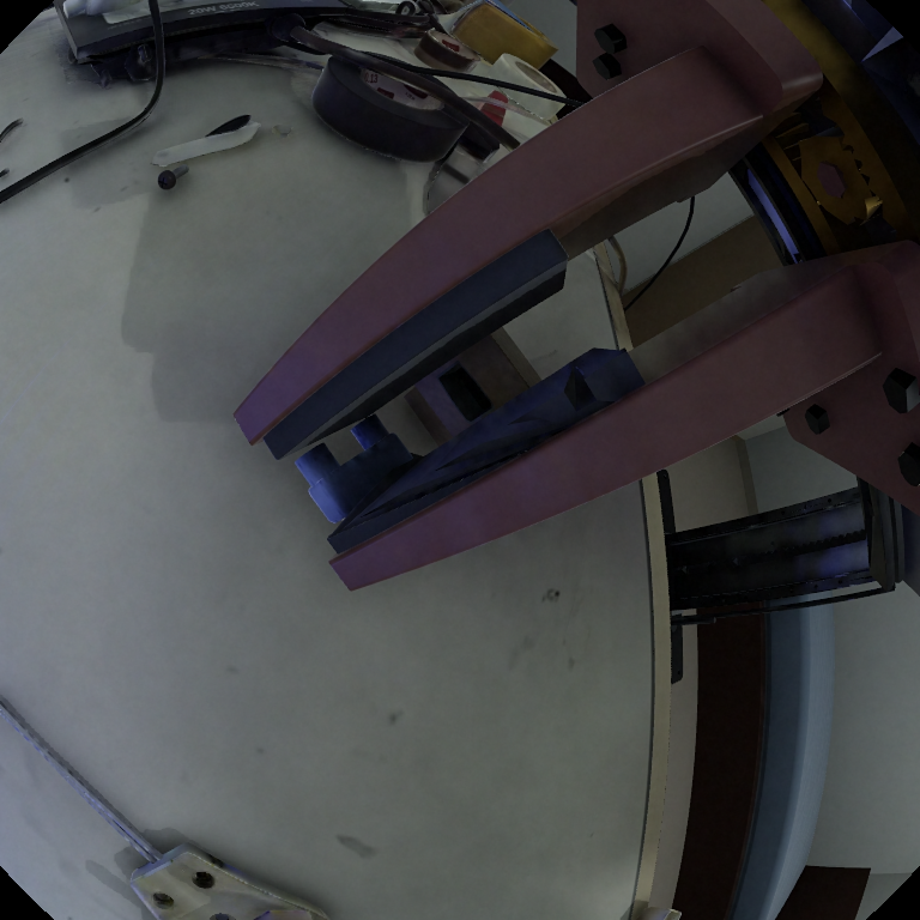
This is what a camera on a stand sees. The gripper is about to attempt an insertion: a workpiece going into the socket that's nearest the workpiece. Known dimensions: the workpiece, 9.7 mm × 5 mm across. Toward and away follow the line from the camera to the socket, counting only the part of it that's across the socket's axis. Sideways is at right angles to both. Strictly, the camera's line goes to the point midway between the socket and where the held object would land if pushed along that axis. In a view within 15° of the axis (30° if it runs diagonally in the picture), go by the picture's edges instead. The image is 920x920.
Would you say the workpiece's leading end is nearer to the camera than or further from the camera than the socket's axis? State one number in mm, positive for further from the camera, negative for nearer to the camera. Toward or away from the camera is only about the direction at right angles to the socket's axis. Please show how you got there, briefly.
Leading end at (390, 440), socket at (464, 392)
Gap along the axis ≈ 18.1 mm
Pushed straight in, it lands at (432, 414)
Its miss has a component of 39.5 px further from the camera
Scale that way ≈ 4.79 px/mm
Offset = 39.5 / 4.79 = 8.2 mm
So: 8.2

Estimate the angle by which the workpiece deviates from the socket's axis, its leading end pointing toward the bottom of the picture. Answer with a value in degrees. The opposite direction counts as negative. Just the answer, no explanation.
-1

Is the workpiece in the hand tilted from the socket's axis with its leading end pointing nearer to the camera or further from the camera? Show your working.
If it were straight, the workpiece would be seen about 32° from end-on
It's seen about 39° from end-on
Its back end leans 39 - 32 = 7° further from the camera, so its leading end points nearer to the camera
So: Nearer

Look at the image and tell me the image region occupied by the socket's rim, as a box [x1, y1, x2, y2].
[436, 361, 493, 423]

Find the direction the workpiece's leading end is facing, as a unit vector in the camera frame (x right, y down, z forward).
[0.39, -0.39, 0.84]

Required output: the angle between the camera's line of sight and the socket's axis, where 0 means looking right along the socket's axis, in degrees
20°
